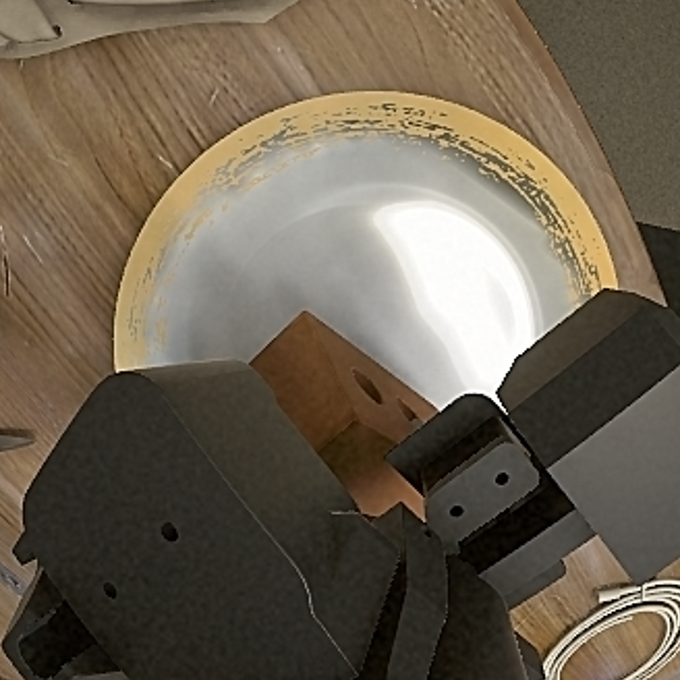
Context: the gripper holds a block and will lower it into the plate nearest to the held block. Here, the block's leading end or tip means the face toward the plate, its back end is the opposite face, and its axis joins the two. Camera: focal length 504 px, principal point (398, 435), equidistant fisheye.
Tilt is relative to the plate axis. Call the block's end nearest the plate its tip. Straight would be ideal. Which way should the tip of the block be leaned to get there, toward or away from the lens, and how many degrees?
Away from the lens, 26.9°

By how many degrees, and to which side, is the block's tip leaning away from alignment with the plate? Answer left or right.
12.0 degrees, left

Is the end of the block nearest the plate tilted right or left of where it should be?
left

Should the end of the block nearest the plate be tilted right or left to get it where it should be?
right

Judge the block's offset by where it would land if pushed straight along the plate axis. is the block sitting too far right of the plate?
no

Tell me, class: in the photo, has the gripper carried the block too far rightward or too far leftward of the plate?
It has carried it too far leftward.

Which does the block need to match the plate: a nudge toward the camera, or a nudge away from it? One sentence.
It needs a nudge away from the camera.

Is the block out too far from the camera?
No

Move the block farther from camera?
Yes
